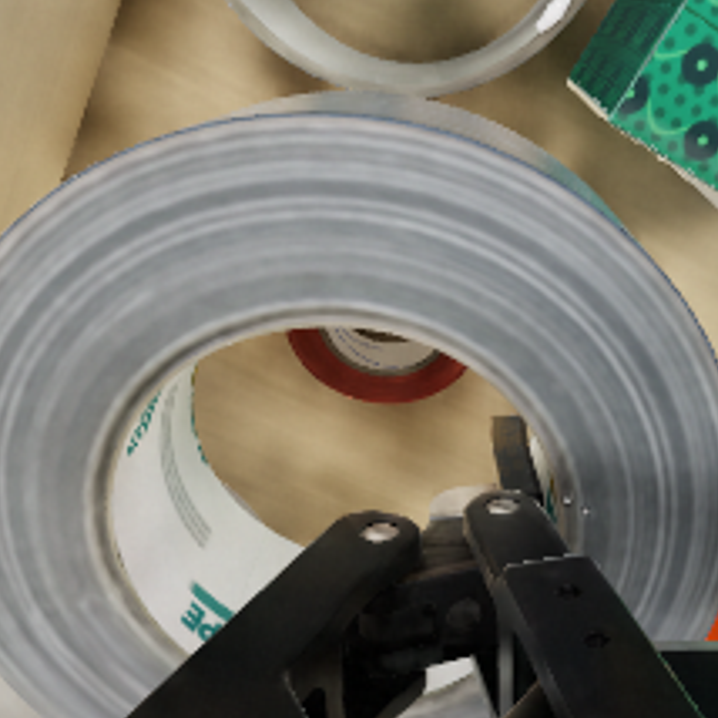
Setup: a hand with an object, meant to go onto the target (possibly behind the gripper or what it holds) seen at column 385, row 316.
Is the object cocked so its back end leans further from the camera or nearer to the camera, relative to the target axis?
Nearer

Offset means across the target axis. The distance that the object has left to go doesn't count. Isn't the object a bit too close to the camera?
No

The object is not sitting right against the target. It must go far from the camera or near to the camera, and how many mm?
Near to the camera, by 8.6 mm.

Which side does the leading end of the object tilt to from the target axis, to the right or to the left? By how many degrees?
Right, 1°

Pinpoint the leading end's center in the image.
x=364, y=416

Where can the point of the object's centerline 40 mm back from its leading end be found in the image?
x=342, y=511

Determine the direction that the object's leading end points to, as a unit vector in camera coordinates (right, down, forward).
[-0.01, -0.38, 0.93]

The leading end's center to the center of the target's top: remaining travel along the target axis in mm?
38.2 mm

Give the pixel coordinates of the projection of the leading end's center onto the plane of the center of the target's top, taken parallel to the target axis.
x=378, y=345

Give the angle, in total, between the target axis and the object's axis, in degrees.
4°
